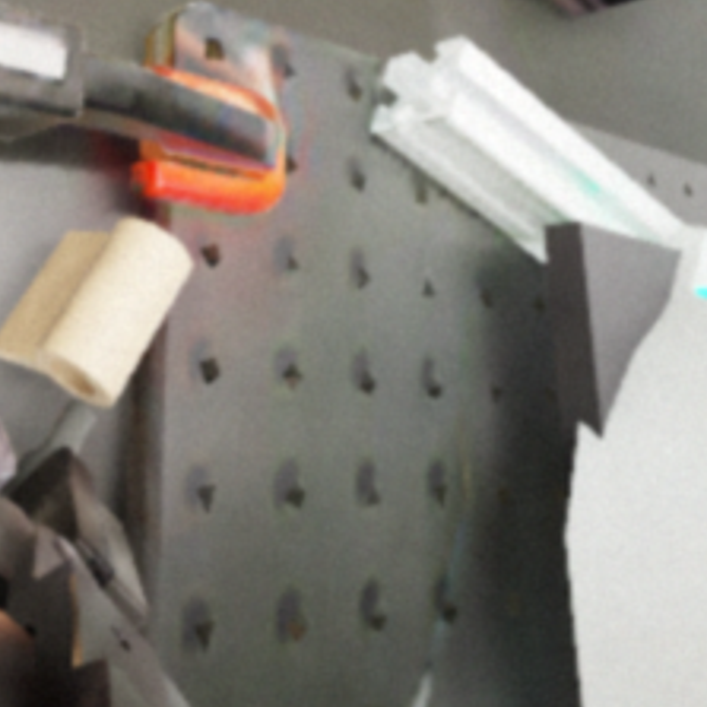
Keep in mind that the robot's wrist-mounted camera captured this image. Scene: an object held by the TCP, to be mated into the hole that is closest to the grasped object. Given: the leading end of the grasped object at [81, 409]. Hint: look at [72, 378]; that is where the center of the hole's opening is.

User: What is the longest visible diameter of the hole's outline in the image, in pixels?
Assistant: 54 px
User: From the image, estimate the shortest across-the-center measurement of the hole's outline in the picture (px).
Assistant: 15 px
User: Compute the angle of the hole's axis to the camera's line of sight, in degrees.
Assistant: 75°
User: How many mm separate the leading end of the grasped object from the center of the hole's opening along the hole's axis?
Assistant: 3.4 mm
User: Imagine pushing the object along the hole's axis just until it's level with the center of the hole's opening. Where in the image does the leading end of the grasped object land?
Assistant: [90, 393]
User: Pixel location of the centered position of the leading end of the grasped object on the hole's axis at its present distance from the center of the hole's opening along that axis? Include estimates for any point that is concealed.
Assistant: [63, 394]
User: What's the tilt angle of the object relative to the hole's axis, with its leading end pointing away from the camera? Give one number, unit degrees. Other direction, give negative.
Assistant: +6
